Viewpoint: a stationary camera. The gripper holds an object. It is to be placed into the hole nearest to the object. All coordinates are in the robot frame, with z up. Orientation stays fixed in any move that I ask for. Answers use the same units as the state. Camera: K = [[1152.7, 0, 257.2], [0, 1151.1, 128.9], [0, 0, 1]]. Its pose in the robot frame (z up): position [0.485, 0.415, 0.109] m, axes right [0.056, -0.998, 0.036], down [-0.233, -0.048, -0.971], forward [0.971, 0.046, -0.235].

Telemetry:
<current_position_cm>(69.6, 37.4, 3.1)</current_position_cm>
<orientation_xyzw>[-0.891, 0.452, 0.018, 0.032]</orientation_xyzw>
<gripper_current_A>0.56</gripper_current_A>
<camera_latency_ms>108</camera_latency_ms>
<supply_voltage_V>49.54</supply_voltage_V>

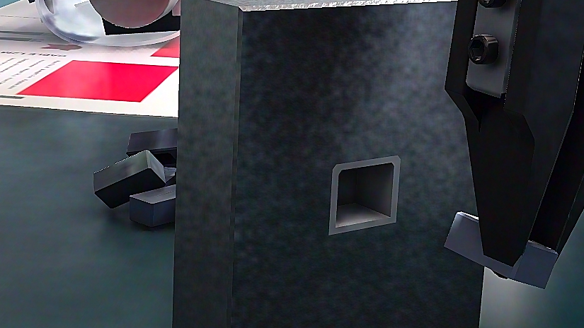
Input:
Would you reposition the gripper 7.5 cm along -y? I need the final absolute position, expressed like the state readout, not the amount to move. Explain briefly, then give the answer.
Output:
Now at (69.6, 37.4, 3.1)
Move by (0.0, -7.5, 0.0)
x: 69.6 + 0.0 = 69.6
y: 37.4 - 7.5 = 29.9
z: 3.1 + 0.0 = 3.1
So: (69.6, 29.9, 3.1)
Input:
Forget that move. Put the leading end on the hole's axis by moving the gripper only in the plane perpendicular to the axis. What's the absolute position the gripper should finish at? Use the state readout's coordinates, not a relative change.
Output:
(69.0, 38.2, 3.5)
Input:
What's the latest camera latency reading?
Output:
108 ms
